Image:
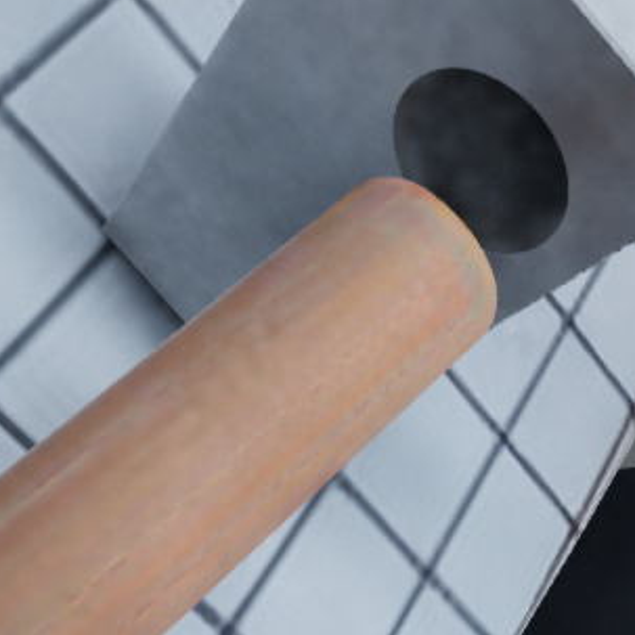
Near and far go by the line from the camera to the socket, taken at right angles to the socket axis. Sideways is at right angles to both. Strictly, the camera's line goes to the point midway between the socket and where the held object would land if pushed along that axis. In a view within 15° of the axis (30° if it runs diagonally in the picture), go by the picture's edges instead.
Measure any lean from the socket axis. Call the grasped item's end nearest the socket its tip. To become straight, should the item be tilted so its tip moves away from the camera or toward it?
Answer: It should be tilted so its tip moves away from the camera.

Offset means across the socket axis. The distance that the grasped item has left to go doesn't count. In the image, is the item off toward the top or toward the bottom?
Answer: Bottom

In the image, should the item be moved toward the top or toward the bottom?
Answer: Top

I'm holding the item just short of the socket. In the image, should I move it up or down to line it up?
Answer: up

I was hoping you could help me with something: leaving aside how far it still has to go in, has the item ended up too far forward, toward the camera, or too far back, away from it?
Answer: back

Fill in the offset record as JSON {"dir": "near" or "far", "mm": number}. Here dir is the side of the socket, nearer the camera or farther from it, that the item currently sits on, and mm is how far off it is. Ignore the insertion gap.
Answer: {"dir": "far", "mm": 2.4}
